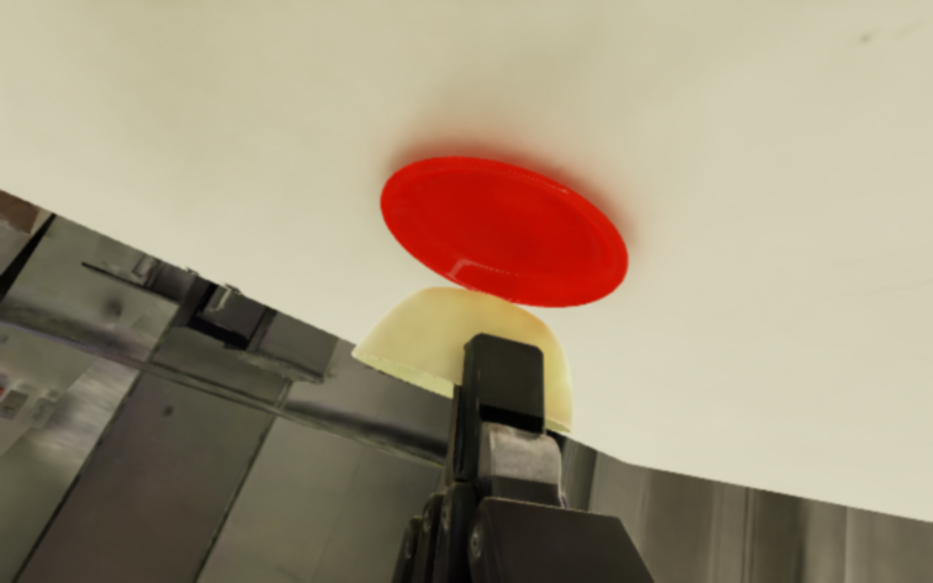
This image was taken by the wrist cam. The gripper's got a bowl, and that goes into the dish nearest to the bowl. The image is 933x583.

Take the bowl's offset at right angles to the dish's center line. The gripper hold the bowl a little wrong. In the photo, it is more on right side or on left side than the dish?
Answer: Right side

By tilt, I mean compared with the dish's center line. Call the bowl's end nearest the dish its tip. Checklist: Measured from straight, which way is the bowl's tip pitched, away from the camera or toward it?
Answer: The tip is pitched 5° toward the camera.

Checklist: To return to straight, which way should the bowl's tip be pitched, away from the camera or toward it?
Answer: The tip should be pitched 5° away from the camera.

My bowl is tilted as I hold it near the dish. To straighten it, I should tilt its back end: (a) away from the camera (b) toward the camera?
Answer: b

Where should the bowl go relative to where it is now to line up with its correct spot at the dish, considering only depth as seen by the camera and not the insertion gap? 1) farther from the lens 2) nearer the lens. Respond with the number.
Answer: 2
